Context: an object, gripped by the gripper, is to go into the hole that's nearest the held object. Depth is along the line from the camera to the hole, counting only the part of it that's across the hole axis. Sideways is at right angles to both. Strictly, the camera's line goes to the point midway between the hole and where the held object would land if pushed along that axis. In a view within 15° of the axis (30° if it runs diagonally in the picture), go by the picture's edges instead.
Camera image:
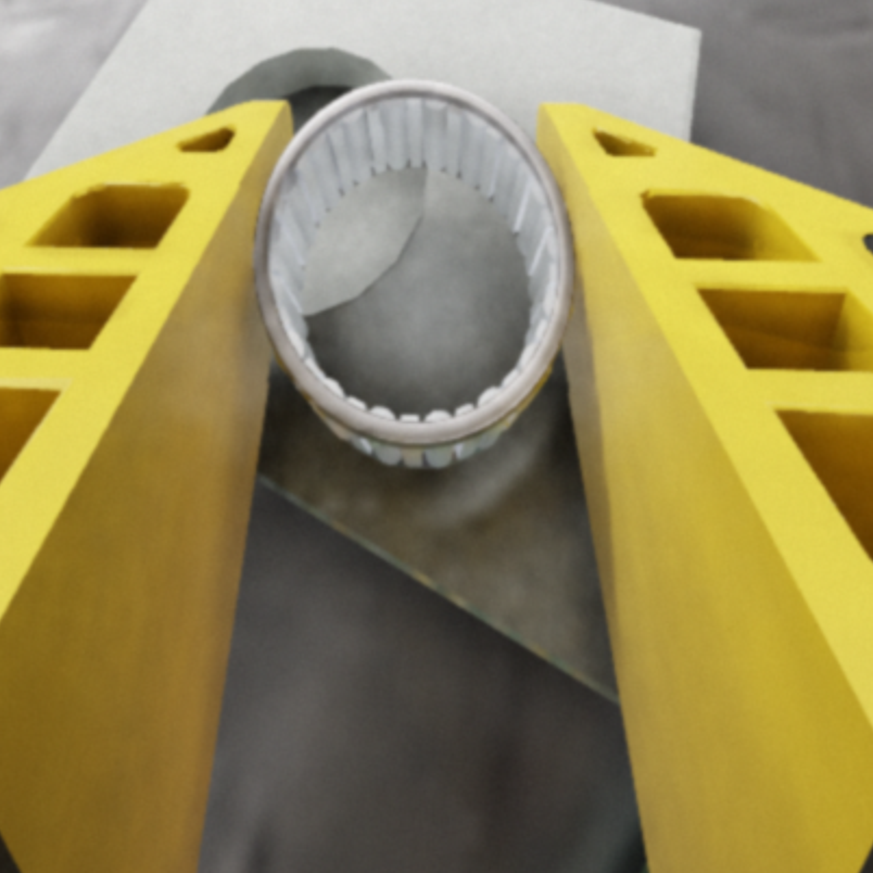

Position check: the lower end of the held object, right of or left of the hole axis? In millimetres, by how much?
right, 6.5 mm

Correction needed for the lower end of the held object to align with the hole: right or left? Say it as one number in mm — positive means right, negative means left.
-6.5
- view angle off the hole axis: 23 degrees

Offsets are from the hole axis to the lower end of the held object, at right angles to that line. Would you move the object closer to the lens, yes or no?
No
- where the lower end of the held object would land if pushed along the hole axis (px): (419, 301)
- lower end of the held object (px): (415, 291)
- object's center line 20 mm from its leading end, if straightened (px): (398, 241)

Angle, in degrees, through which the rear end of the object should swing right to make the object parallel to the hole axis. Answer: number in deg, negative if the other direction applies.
-4

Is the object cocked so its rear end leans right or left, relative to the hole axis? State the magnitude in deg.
right, 4 degrees
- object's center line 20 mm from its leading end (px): (411, 239)
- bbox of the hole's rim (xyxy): [181, 48, 426, 315]
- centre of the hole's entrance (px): (302, 164)
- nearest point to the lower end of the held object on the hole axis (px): (296, 152)
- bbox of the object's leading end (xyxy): [286, 156, 548, 469]
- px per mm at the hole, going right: 7.2
